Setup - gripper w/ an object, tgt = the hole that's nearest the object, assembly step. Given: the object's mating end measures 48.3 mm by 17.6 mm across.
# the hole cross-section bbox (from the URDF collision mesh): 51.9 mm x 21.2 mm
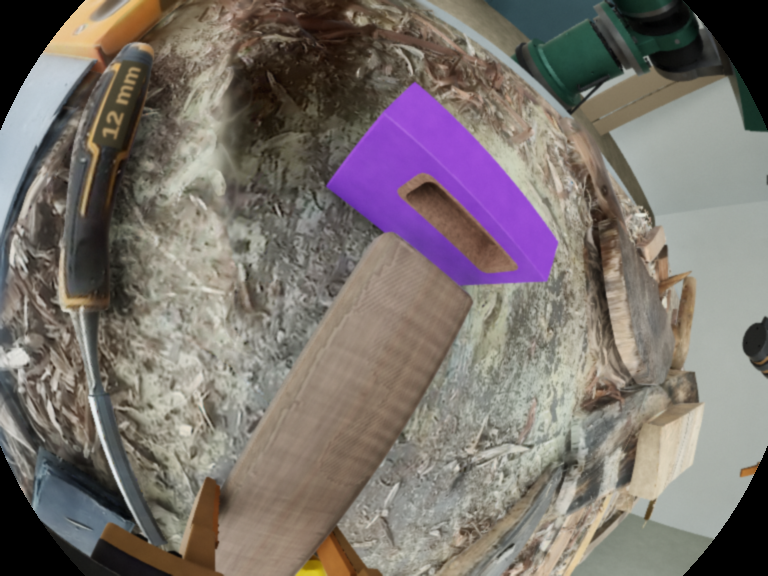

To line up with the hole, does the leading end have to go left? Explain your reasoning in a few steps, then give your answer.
Leading end at (427, 267), hole at (460, 230)
Gap along the axis ≈ 19.5 mm
Pushed straight in, it lands at (447, 231)
Its miss has a component of 10.9 px left
Scale that way ≈ 2.35 px/mm
Offset = 10.9 / 2.35 = 4.6 mm
Answer: no
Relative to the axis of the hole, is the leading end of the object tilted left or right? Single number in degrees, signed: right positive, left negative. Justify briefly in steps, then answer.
Leading end at (427, 267)
50 mm back along its center line: (363, 376)
If it were straight, that would be at (365, 377)
The difference has a component of 2.2 px left
At about 2.67 px/mm, that's 2.2 / 2.67 = 0.8 mm
Its back end leans asin(0.8 / 50) = 1° that way, so its leading end points right
Answer: +1
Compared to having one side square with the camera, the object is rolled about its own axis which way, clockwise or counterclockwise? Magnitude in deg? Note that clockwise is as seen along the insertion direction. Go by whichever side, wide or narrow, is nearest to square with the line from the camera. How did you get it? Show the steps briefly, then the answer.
Across its leading end, its midline runs from (383, 232) to (464, 299)
Square to the camera, that would run from (378, 240) to (475, 296)
So it's rolled about 24° clockwise
Answer: clockwise, 24°
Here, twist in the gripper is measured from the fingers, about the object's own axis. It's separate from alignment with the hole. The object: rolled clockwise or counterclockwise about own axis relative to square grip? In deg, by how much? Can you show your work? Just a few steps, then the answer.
Across its leading end, its midline runs from (383, 232) to (464, 299)
Square in the fingers, that would run from (384, 231) to (463, 299)
So it's rolled about 2° counterclockwise
Answer: counterclockwise, 2°
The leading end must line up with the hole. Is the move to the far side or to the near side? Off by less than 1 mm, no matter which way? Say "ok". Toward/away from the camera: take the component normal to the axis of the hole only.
near side
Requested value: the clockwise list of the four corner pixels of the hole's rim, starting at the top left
(402, 196), (431, 179), (514, 265), (480, 268)
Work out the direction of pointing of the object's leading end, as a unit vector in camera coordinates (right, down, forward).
[0.51, -0.82, 0.25]
